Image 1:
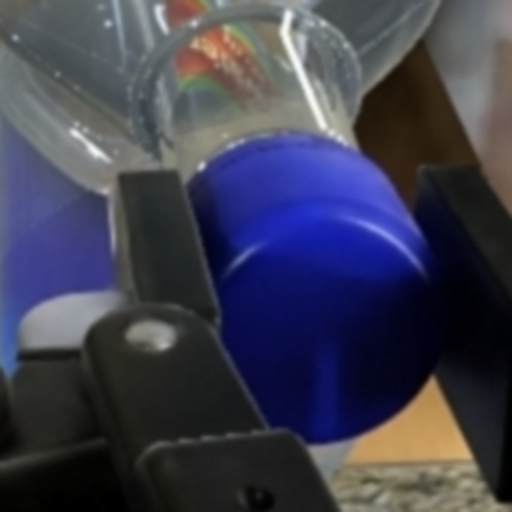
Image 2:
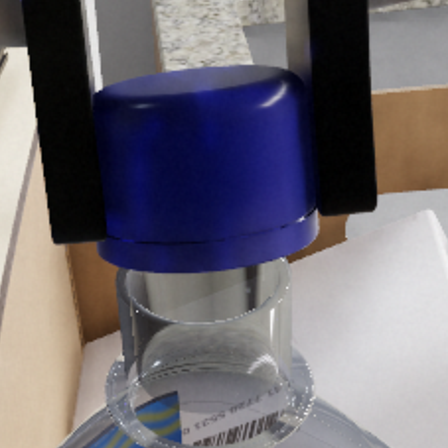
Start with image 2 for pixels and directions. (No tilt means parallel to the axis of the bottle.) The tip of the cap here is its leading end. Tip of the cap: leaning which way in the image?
Right

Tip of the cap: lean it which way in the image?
Left

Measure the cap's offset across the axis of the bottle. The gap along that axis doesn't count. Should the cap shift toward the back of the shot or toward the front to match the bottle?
Toward the back

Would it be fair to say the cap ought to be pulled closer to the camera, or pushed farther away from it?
pushed

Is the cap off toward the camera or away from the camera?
toward the camera

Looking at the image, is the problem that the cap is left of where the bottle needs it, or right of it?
It's right of it.

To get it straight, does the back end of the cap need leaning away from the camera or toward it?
Toward the camera
